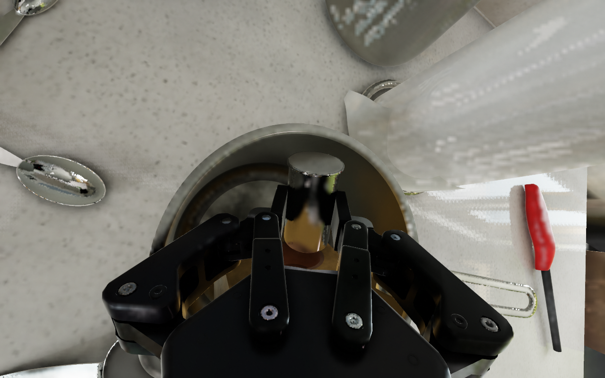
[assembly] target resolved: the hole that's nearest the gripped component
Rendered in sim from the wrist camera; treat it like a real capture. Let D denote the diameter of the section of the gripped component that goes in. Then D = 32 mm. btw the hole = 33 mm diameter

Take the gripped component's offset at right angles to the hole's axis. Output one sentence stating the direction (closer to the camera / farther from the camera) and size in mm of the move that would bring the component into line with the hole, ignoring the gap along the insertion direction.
Move it 8 mm closer to the camera.

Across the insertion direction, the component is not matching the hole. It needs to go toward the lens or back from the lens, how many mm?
Toward the lens, 8 mm.

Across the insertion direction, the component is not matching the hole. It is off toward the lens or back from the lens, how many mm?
Back from the lens, 8 mm.

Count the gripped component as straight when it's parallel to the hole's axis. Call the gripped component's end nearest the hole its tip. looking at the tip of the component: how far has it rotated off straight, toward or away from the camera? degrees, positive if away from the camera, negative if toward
+12°

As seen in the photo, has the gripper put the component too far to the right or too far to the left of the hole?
It has put it too far to the right.

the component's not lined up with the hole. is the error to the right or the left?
to the right
